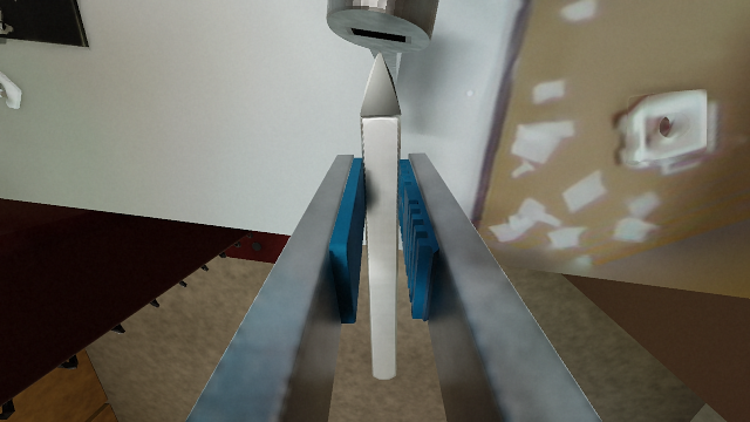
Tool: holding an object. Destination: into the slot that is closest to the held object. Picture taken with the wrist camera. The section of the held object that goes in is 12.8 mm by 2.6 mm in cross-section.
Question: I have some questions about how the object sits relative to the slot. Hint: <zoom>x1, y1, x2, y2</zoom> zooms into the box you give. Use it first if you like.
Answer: <zoom>310, 0, 550, 240</zoom>
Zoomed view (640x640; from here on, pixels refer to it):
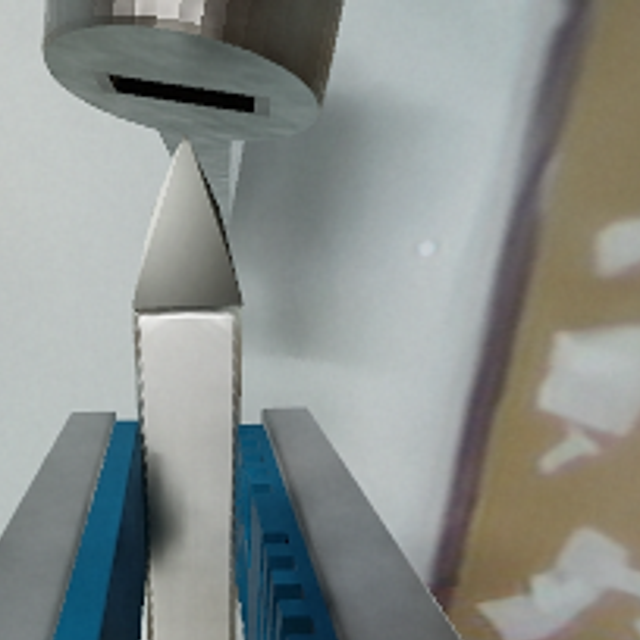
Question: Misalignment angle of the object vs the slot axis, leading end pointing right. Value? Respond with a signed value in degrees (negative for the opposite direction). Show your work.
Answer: Leading end at (184, 131)
50 mm back along its center line: (191, 566)
If it were straight, that would be at (121, 570)
The difference has a component of 70.0 px right
At about 7.43 px/mm, that's 70.0 / 7.43 = 9.4 mm
Its rear end leans asin(9.4 / 50) = 11° that way, so its leading end points left
=> -11
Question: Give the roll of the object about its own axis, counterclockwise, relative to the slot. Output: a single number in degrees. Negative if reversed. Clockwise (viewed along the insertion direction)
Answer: -6
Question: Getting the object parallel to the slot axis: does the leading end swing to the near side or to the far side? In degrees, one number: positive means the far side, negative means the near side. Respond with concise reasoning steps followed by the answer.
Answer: If it were straight, the object would be seen about 75° from end-on
It's seen about 79° from end-on
Its rear end leans 79 - 75 = 4° to the far side, so its leading end points to the near side
=> 4
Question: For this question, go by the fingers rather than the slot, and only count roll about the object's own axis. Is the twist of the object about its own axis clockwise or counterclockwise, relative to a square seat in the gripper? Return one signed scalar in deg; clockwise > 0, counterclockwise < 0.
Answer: 1
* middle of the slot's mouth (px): (182, 94)
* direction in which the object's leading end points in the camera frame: [-0.03, -0.92, -0.40]
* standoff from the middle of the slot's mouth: 3.2 mm
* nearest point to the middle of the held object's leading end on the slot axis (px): (177, 130)
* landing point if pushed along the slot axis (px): (190, 95)
